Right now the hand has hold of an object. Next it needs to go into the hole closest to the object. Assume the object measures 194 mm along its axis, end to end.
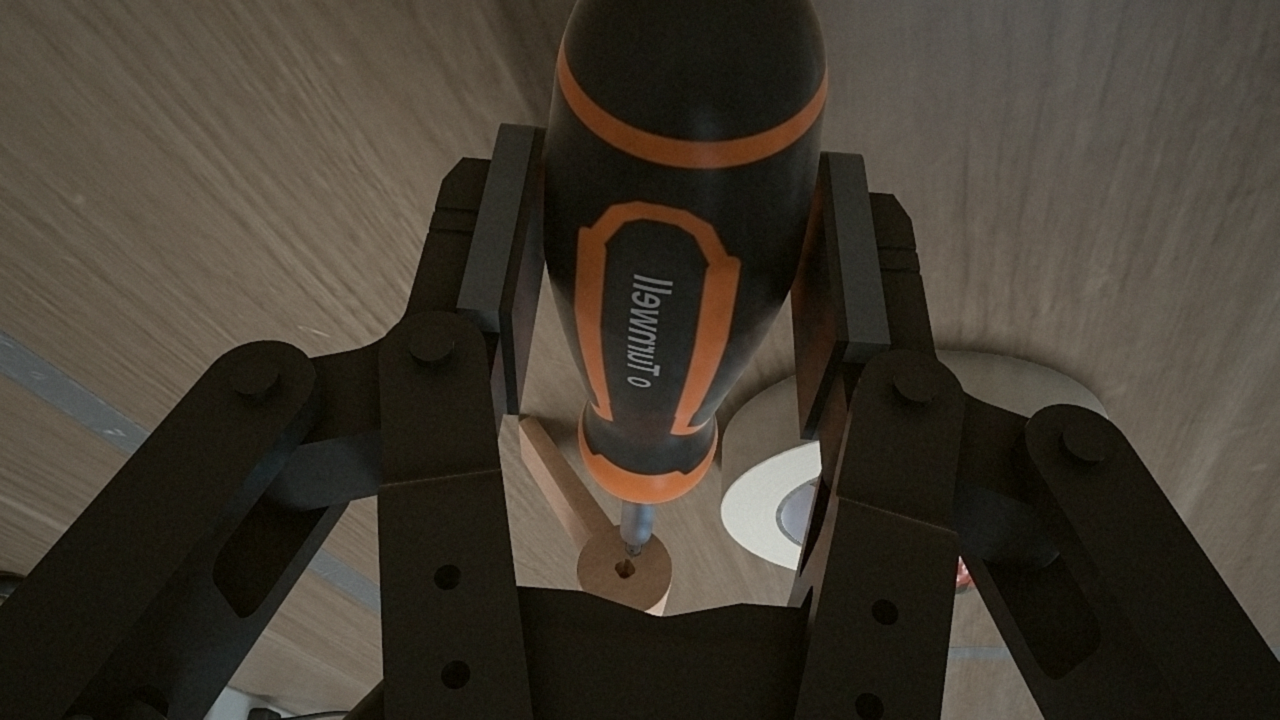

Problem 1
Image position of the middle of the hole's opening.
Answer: (625, 568)
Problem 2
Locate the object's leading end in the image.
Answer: (632, 555)
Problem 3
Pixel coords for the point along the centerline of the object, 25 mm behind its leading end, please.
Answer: (636, 523)
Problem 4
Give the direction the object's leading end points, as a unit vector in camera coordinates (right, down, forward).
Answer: [-0.05, 0.52, 0.86]
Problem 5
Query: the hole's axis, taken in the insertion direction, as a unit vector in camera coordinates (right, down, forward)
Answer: [-0.06, 0.53, 0.85]
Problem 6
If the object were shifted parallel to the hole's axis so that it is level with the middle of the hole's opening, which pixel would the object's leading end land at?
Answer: (631, 564)
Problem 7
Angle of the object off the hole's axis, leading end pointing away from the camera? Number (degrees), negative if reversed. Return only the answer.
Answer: 1
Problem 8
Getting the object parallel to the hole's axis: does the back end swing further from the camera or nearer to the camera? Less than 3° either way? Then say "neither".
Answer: neither
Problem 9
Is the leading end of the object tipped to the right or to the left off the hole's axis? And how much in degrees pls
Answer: 1° right
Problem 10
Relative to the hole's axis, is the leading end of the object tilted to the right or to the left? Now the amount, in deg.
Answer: 1° right
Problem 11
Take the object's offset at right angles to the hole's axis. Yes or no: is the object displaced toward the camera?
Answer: No
